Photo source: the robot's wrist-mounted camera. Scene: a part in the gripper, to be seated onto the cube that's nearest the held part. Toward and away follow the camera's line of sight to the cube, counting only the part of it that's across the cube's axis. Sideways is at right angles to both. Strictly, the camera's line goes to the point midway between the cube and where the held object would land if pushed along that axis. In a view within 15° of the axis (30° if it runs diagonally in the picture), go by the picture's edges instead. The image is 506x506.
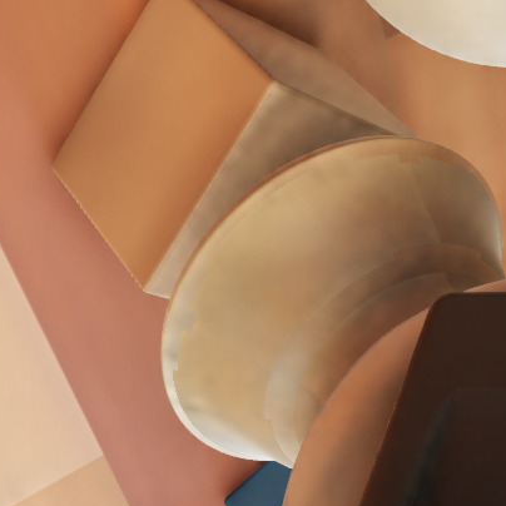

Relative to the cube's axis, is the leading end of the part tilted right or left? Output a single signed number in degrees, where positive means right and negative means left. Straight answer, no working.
0
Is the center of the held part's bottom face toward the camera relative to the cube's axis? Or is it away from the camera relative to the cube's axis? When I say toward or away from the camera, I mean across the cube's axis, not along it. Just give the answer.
Toward
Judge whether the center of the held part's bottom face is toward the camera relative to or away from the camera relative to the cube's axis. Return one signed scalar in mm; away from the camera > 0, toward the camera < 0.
-6
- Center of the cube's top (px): (296, 221)
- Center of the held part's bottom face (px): (333, 296)
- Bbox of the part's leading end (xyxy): [155, 130, 490, 446]
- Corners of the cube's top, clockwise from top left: (277, 78), (439, 157), (313, 343), (139, 292)
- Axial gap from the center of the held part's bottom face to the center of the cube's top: 18 mm
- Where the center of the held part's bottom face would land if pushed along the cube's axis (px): (256, 209)
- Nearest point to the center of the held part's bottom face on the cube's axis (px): (374, 305)
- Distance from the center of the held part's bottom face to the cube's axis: 6 mm
